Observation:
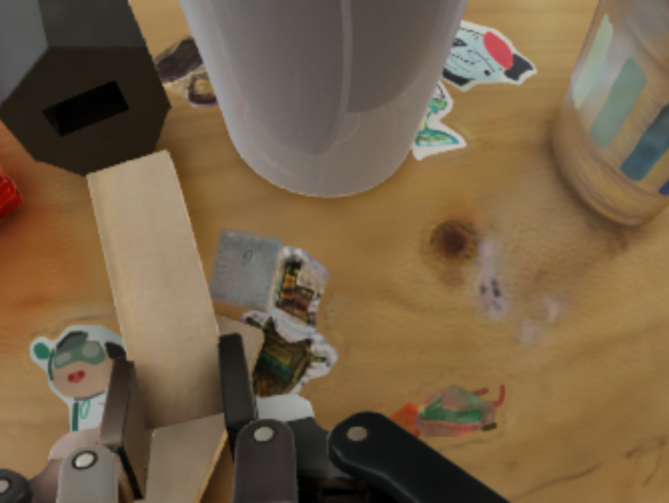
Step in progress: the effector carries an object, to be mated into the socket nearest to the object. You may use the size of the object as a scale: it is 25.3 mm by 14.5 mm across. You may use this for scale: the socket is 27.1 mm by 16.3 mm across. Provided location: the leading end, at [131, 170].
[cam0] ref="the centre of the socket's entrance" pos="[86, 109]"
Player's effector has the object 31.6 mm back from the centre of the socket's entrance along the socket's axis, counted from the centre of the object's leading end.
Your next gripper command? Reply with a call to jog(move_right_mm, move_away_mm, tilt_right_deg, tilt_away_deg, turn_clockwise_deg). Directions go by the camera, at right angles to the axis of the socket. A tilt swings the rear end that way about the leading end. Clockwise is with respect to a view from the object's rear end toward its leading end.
jog(-9.0, 2.2, 1, -12, -2)
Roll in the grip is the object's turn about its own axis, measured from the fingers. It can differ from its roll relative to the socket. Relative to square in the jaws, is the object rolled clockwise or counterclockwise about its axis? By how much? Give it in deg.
Counterclockwise, 1 degree
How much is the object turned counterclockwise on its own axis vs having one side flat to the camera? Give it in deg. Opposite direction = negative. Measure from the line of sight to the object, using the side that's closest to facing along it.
+7
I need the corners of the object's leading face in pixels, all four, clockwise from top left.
[85, 174], [166, 148], [174, 167], [99, 190]
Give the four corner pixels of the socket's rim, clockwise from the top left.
[40, 110], [114, 79], [130, 109], [60, 137]
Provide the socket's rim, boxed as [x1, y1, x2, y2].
[40, 79, 130, 137]
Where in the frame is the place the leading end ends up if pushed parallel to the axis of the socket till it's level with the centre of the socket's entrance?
[110, 98]
